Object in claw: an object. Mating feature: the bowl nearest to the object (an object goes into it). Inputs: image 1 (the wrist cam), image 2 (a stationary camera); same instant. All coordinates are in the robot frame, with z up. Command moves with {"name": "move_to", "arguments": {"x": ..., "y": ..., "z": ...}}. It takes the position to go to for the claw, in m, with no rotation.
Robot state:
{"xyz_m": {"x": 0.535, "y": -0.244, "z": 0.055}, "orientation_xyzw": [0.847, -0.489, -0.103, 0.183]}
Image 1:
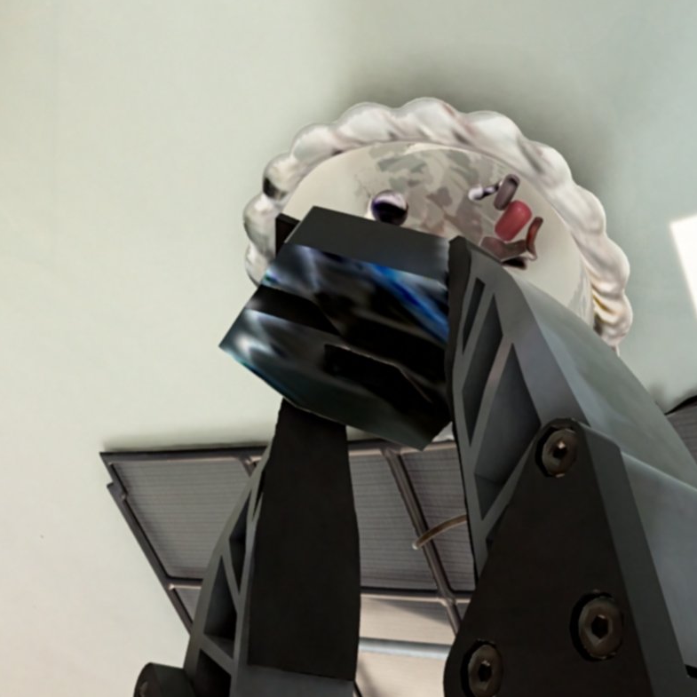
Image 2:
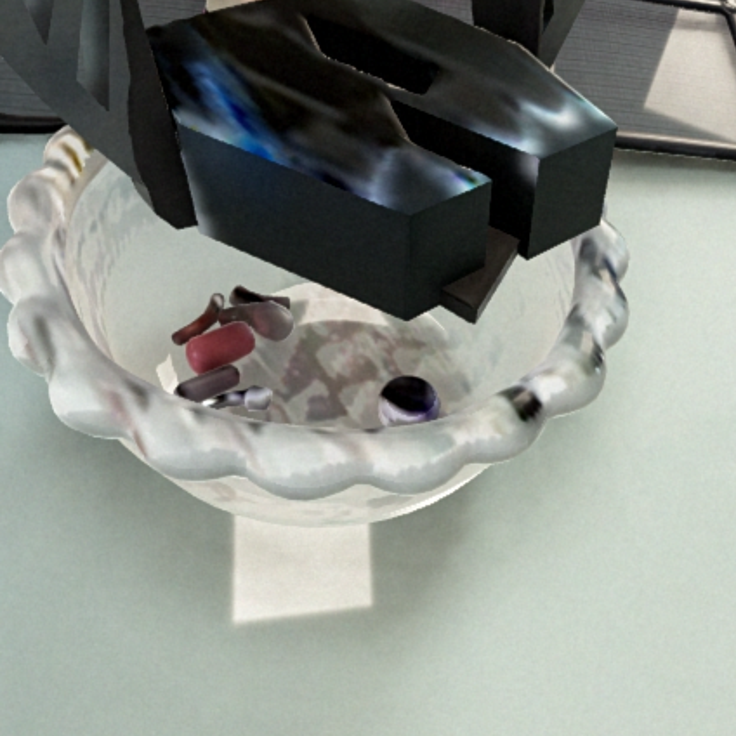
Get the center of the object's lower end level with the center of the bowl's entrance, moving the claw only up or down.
{"name": "move_to", "arguments": {"x": 0.535, "y": -0.244, "z": 0.043}}
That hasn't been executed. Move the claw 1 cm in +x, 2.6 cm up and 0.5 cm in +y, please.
{"name": "move_to", "arguments": {"x": 0.545, "y": -0.239, "z": 0.081}}
